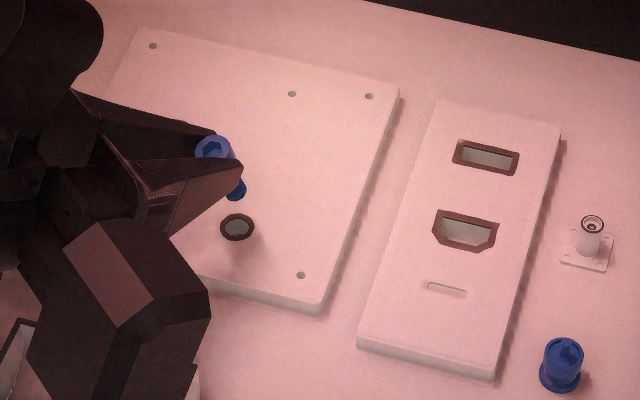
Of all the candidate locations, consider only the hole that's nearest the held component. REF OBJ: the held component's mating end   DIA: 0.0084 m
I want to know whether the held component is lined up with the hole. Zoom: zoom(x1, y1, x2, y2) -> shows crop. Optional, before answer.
zoom(140, 140, 310, 310)
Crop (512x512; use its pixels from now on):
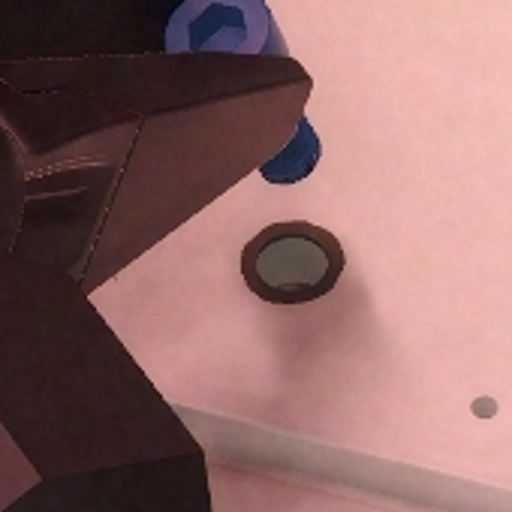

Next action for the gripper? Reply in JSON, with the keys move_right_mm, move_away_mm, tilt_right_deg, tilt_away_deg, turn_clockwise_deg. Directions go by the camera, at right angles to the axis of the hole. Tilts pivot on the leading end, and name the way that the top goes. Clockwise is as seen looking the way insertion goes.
{"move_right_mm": -0.3, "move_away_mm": -0.6, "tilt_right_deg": 16, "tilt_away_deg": 6, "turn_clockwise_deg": 0}
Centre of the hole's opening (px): (292, 262)
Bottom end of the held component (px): (289, 155)
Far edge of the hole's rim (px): (290, 233)
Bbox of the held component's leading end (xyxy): [256, 125, 322, 186]
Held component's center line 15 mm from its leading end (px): (251, 90)
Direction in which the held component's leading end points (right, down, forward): [0.25, 0.50, 0.83]
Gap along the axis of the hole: 19.9 mm
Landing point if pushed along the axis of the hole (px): (294, 257)
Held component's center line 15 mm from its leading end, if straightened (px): (285, 75)
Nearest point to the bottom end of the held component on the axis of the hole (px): (287, 160)
